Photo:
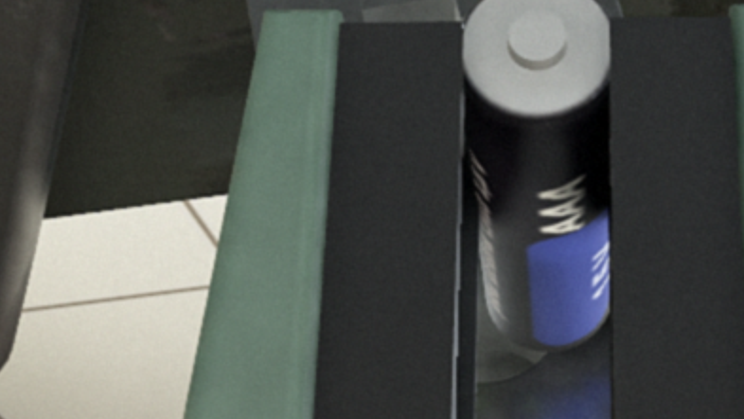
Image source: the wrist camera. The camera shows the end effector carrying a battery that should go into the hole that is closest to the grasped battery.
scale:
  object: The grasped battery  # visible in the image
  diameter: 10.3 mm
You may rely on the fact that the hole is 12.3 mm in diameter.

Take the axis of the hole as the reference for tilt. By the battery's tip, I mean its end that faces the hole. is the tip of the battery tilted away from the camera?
yes

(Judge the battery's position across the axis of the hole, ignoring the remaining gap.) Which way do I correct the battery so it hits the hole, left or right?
left
